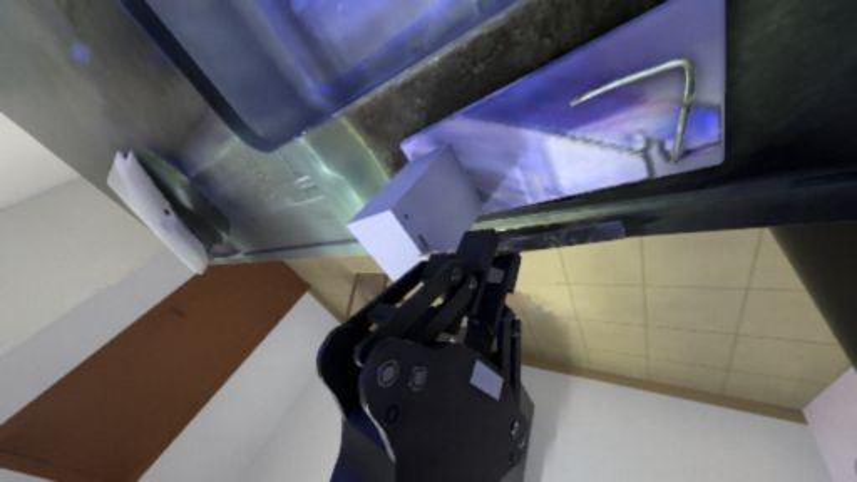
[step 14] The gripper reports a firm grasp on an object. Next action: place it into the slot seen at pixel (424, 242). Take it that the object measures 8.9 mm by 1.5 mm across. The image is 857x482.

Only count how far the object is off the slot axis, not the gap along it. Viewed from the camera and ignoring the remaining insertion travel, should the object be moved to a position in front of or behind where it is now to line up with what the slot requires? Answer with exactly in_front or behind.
behind
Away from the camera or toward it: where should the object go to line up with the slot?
Away from it
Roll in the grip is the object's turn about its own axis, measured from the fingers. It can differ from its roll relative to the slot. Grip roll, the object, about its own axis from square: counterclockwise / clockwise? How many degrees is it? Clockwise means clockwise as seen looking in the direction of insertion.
Unclear from this view: probably between 23° clockwise and 16° counterclockwise. A closer look or another angle would help.
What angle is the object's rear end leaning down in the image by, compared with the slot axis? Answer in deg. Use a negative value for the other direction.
-1
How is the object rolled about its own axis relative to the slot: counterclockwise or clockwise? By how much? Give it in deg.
Can't tell exactly from this view: somewhere between 4° clockwise and 35° counterclockwise. A closer look or another angle would help.
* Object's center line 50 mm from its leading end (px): (505, 247)
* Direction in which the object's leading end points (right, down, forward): [-0.74, 0.15, 0.65]
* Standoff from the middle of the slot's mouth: 1.1 mm
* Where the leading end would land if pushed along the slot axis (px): (421, 259)
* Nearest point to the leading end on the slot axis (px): (425, 241)
